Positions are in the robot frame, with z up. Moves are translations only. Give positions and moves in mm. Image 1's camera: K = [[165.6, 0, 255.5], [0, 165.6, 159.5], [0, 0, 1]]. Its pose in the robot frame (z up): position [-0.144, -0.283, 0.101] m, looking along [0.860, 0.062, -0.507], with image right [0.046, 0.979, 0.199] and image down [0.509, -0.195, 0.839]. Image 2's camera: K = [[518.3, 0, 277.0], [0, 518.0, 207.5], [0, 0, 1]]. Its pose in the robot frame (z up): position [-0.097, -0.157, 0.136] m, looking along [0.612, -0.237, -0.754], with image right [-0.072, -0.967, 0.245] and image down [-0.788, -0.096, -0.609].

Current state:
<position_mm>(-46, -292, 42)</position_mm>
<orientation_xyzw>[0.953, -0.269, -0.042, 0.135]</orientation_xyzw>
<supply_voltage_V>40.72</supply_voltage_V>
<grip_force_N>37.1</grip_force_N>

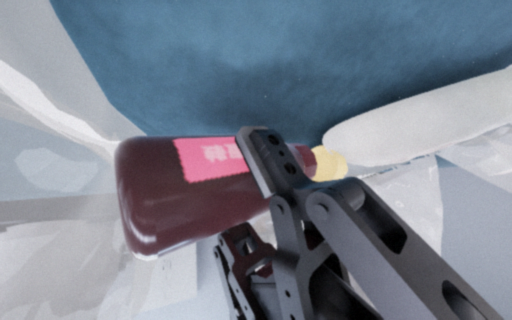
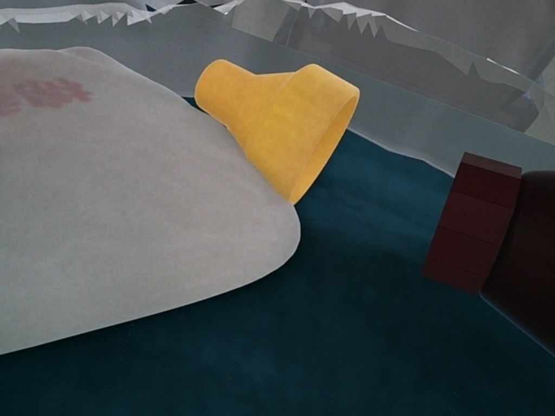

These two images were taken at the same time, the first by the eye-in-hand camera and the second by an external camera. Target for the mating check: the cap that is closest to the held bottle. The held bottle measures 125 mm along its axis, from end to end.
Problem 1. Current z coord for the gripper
42
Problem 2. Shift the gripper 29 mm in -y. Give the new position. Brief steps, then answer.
Now at (-46, -292, 42)
Move by (0, -29, 0)
x: -46 + 0 = -46
y: -292 - 29 = -321
z: 42 + 0 = 42
Answer: (-46, -321, 42)
